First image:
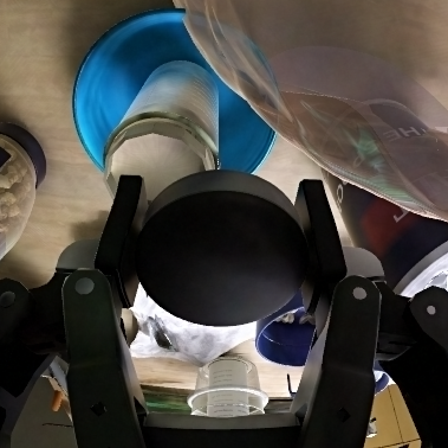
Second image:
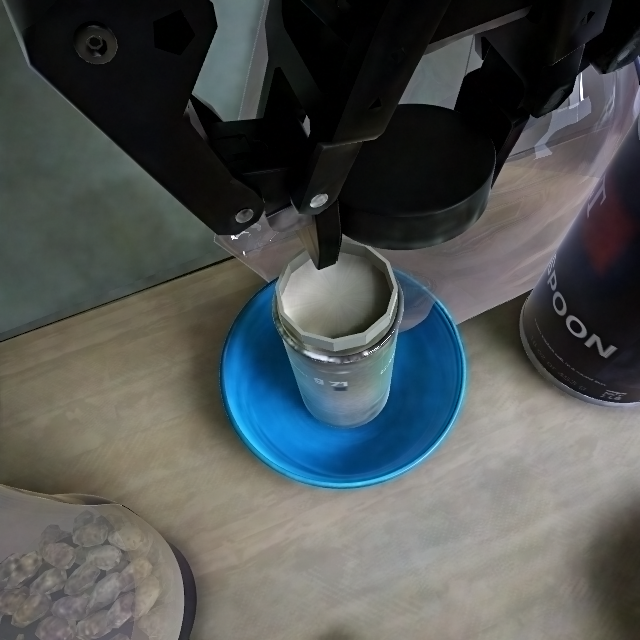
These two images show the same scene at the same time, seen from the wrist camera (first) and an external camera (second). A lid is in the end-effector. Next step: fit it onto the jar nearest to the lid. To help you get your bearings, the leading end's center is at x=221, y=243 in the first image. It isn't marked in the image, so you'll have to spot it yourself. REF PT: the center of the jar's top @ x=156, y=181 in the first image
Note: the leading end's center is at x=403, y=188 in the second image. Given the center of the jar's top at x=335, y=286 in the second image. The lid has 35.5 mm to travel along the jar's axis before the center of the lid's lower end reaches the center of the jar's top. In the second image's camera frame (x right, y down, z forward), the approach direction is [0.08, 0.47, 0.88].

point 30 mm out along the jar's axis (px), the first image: x=143, y=231
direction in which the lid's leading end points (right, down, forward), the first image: [0.01, -0.43, 0.91]
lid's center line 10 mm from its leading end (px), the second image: x=403, y=161
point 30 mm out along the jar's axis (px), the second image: x=330, y=234
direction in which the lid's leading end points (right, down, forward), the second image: [0.13, 0.56, 0.82]
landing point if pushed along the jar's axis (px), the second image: x=396, y=257
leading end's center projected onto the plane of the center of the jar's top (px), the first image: x=221, y=181
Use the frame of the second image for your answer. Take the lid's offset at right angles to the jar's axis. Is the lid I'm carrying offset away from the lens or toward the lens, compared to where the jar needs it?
It's offset away from the lens.
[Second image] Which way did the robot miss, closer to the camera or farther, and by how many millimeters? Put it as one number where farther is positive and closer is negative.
+12.9 mm
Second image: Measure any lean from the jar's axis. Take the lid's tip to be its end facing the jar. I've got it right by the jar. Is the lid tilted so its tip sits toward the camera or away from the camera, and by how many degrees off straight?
Tip toward the camera, 6°
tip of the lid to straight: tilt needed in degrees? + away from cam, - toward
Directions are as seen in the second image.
+6°
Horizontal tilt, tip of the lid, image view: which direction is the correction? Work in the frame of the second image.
Left
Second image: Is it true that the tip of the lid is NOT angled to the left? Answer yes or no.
yes
